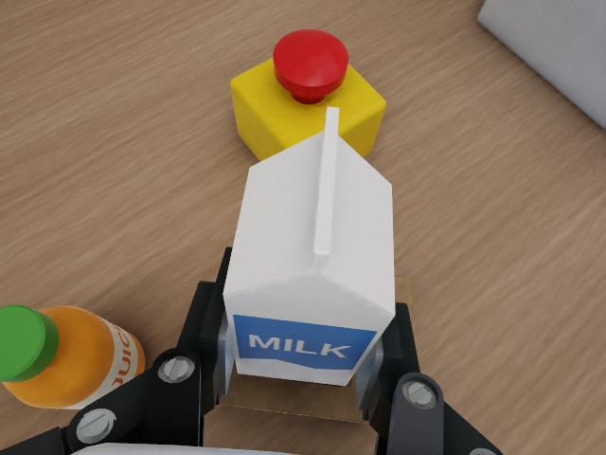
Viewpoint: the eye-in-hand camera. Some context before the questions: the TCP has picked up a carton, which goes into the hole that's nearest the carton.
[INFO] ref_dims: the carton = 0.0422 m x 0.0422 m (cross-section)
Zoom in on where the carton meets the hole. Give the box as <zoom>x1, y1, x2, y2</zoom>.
<zoom>130, 125, 460, 455</zoom>
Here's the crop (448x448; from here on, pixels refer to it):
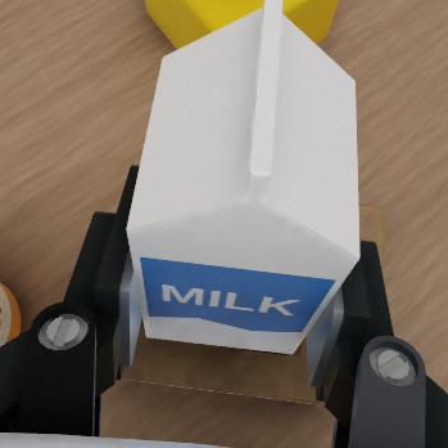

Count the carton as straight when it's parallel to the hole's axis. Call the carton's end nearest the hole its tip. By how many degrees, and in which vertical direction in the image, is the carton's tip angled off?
9° down

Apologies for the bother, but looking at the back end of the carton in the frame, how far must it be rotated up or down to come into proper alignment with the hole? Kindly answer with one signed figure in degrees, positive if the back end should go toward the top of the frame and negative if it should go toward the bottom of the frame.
-9°

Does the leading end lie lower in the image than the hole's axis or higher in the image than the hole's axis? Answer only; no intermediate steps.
Lower

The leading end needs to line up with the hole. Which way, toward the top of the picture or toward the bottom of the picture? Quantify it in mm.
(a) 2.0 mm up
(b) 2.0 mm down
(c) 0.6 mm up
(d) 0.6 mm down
a

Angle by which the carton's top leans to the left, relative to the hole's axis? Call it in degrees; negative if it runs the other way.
-2

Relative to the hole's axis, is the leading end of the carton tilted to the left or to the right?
Left

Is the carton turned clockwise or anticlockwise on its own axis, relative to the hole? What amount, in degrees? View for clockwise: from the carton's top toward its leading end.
1° anticlockwise

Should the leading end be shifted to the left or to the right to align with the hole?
Right
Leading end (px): (227, 275)
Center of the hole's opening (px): (240, 278)
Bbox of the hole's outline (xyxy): [163, 206, 310, 357]
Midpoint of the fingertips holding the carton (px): (235, 220)
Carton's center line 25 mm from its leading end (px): (233, 242)
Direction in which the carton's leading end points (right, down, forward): [-0.08, 0.54, 0.84]
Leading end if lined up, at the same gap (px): (242, 268)
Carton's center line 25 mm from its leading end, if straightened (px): (229, 257)
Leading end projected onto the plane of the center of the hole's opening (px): (225, 284)
